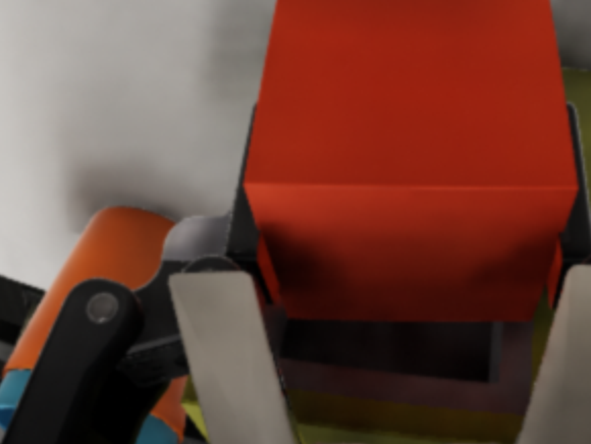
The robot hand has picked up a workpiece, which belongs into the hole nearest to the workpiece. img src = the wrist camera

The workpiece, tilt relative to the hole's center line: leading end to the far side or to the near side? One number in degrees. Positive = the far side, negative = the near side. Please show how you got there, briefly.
If it were straight, the workpiece would be seen about 35° from end-on
It's seen about 31° from end-on
Its back end leans 35 - 31 = 4° to the near side, so its leading end points to the far side
Answer: 4
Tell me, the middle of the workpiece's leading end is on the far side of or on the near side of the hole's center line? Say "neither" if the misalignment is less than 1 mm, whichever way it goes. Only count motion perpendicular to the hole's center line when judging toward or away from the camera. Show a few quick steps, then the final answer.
Leading end at [410, 218], hole at [387, 263]
Gap along the axis ≈ 3.3 mm
Pushed straight in, it lands at [410, 226]
Its miss has a component of 37.8 px to the far side
Scale that way ≈ 3.56 px/mm
Offset = 37.8 / 3.56 = 10.6 mm
Answer: far side
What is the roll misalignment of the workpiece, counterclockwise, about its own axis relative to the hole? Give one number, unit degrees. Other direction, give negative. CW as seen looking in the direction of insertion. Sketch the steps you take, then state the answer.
Across its leading end, its midline runs from [297, 215] to [524, 218]
Matched to the hole, that would run from [299, 205] to [524, 229]
So it's rolled about 6° counterclockwise
Answer: 6
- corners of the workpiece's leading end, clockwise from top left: [307, 127], [516, 129], [532, 321], [287, 318]
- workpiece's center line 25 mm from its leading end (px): [411, 157]
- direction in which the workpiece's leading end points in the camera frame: [-0.02, 0.62, 0.78]
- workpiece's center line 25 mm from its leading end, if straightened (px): [412, 150]
